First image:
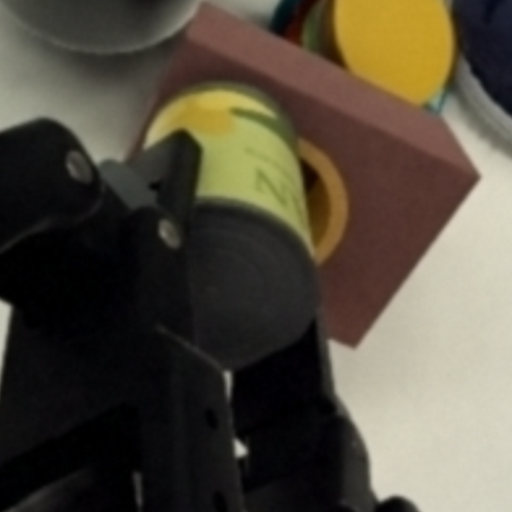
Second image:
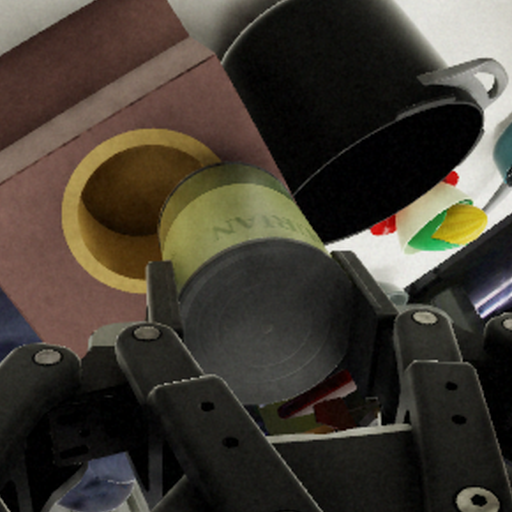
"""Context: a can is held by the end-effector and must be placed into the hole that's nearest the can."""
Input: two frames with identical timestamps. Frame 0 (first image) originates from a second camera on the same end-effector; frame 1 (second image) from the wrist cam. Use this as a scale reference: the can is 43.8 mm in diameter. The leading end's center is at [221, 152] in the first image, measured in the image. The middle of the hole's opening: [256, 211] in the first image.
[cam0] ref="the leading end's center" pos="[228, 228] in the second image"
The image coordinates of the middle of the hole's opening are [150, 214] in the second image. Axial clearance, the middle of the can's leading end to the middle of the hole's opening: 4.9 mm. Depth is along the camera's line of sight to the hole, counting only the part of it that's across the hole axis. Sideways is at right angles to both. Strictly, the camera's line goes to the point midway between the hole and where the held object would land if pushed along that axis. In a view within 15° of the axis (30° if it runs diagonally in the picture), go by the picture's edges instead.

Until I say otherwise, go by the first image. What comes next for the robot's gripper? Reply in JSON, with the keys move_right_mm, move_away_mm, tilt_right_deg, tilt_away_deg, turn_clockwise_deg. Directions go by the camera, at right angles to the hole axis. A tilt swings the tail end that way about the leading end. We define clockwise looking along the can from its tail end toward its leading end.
{"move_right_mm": 11.9, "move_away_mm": 20.8, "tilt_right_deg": -2, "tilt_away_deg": -3, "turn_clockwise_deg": 0}
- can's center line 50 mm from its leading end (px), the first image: [213, 260]
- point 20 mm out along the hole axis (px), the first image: [255, 247]
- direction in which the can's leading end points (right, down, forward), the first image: [0.02, -0.46, 0.89]
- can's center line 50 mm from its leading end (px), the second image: [257, 306]
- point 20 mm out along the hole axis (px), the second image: [157, 240]
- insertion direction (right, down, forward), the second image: [-0.07, -0.33, 0.94]
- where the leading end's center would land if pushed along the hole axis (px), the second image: [225, 222]
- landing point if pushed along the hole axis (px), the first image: [222, 145]

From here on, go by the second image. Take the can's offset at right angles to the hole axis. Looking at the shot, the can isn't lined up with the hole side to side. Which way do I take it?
Left
